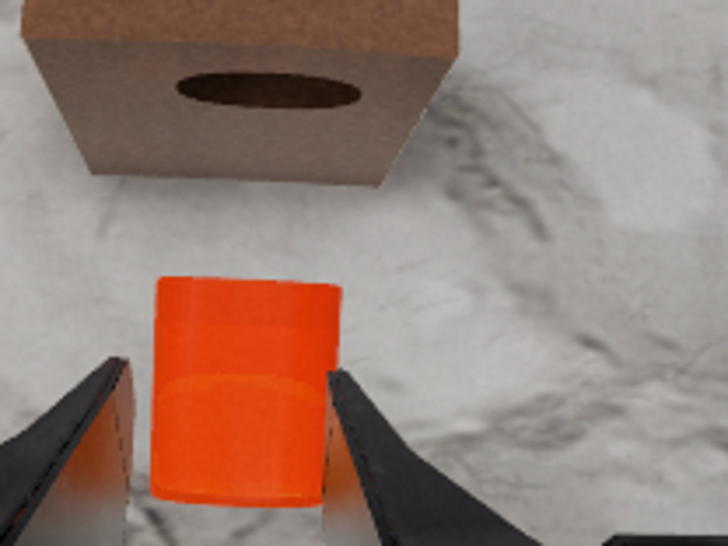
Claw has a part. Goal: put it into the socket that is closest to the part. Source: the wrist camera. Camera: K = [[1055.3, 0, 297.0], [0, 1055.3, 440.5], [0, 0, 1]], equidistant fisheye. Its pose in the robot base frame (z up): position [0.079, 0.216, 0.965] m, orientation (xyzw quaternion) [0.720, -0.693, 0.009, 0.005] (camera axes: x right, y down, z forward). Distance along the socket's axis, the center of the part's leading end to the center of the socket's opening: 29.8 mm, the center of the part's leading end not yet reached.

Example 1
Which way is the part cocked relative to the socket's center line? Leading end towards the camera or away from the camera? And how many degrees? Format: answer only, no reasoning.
towards, 6.4°
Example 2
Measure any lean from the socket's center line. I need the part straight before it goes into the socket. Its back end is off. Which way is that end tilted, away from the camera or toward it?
Away from the camera.
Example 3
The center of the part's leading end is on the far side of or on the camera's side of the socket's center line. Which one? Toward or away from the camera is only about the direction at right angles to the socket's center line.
camera's side
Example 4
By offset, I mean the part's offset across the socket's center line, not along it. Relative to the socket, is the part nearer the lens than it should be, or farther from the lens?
Nearer
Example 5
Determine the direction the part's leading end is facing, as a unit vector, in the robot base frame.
[0.99, -0.01, 0.11]
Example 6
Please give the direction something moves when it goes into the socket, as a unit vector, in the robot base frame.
[1.00, 0.00, 0.00]
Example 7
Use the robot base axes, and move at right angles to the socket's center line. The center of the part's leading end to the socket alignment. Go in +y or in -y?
-y
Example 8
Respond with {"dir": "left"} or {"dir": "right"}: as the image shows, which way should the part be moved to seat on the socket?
{"dir": "right"}
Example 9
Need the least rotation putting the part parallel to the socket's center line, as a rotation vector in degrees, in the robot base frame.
[0, 6, 0]
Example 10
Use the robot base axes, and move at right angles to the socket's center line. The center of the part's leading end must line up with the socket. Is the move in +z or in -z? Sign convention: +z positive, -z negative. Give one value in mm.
-4.5
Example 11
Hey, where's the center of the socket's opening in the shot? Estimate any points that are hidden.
(269, 91)
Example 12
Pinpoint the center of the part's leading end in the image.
(249, 281)
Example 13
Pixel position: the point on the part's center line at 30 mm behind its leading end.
(239, 493)
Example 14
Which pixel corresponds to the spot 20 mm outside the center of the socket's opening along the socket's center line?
(263, 220)
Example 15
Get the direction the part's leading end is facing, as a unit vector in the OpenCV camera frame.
[0.05, -0.99, -0.11]
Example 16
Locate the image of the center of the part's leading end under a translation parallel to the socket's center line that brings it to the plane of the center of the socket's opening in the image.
(258, 80)
